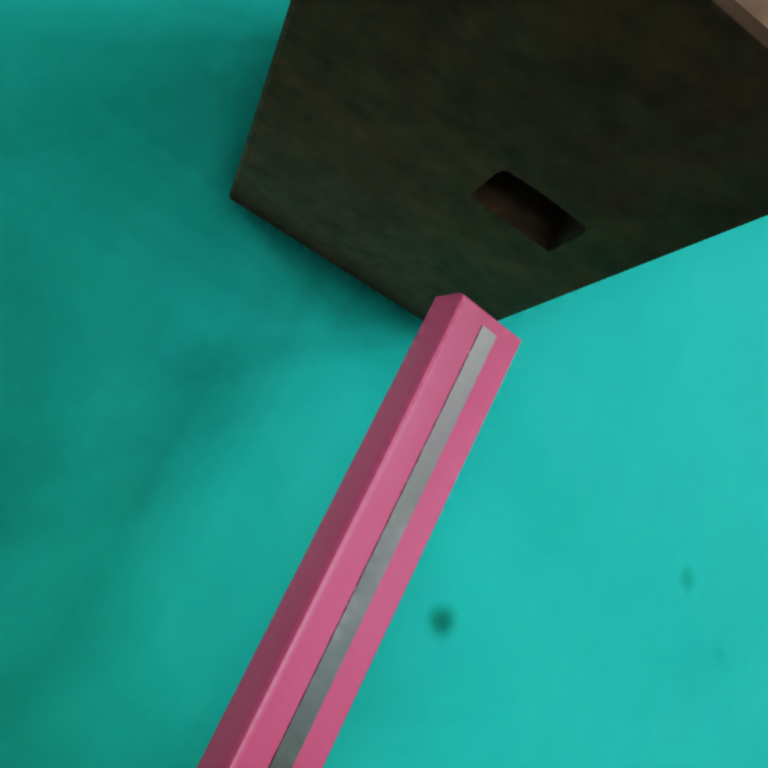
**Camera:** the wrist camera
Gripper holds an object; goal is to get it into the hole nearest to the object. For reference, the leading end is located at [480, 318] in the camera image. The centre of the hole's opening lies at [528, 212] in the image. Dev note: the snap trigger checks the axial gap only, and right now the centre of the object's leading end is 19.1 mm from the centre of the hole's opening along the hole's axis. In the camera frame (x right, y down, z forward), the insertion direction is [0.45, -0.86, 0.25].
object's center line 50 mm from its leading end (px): [283, 723]
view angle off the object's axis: 68 degrees
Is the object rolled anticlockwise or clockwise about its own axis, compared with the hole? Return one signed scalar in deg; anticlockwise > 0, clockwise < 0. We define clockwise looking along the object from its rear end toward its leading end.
-12
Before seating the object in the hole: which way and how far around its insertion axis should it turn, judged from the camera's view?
counterclockwise 12°
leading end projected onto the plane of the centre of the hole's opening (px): [541, 193]
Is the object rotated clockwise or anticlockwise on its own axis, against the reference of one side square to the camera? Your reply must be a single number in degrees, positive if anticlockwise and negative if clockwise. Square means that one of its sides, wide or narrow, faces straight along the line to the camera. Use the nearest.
-31
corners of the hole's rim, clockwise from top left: [468, 195], [504, 166], [591, 229], [549, 251]
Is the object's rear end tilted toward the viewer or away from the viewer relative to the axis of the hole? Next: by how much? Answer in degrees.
0 degrees
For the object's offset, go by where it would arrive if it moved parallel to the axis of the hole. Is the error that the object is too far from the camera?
No
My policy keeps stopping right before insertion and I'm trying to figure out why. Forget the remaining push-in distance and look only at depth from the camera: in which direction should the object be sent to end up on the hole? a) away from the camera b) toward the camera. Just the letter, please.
a
